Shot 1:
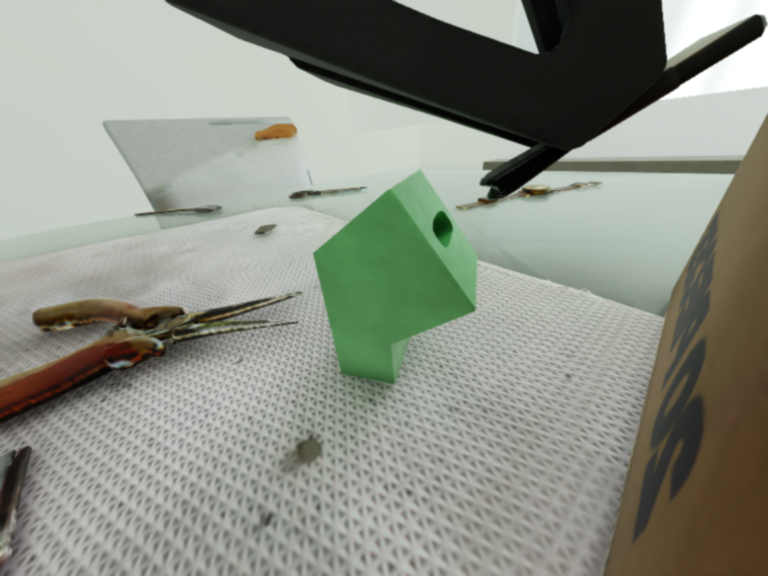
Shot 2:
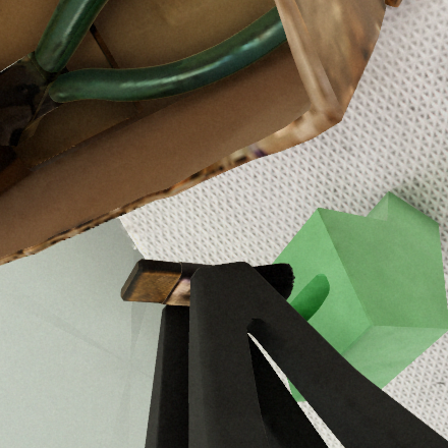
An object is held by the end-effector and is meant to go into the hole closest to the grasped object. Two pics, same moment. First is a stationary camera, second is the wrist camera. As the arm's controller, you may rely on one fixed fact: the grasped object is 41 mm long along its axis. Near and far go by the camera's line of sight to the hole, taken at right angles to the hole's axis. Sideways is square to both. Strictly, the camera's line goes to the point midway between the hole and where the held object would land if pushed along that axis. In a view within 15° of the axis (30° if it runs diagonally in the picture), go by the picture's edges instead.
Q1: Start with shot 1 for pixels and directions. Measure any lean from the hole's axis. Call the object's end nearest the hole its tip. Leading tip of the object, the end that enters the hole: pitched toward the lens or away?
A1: Toward the lens
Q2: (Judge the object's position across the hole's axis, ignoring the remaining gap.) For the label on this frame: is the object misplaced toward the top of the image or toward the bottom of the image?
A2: Top
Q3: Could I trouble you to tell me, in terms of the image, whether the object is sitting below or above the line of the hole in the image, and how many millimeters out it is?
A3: Above, 2.2 mm
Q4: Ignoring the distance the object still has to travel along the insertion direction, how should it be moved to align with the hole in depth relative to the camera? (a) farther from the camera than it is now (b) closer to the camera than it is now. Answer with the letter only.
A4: a
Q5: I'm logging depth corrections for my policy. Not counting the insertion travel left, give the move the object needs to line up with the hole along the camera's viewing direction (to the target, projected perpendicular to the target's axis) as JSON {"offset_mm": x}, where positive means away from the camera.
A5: {"offset_mm": 10.5}
